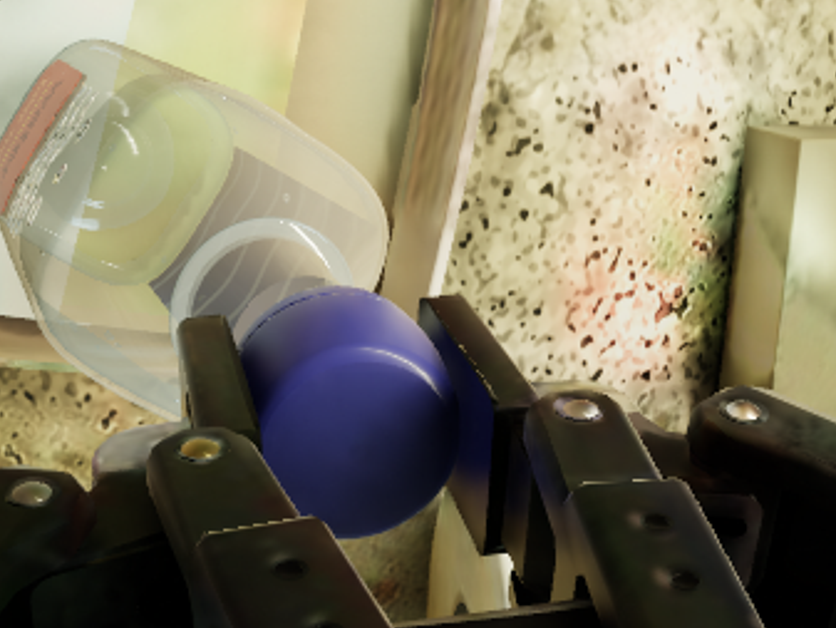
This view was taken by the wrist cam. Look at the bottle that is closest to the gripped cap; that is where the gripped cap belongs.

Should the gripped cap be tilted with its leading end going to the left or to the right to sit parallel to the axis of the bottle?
Left
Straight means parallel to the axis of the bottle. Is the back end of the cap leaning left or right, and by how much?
Left, 10°
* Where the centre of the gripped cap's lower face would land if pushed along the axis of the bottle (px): [290, 342]
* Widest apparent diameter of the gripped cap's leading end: 204 px
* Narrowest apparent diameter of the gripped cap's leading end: 179 px
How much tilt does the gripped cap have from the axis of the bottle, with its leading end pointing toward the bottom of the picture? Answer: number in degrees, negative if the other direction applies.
-5
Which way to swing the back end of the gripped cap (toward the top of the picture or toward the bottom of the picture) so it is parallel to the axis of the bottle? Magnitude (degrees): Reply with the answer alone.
5 deg up
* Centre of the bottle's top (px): [300, 347]
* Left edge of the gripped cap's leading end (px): [225, 378]
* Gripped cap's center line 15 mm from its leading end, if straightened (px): [366, 416]
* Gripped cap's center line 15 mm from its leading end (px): [347, 426]
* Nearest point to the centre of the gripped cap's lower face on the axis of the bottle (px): [337, 383]
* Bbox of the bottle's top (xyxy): [230, 277, 367, 415]
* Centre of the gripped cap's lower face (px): [327, 378]
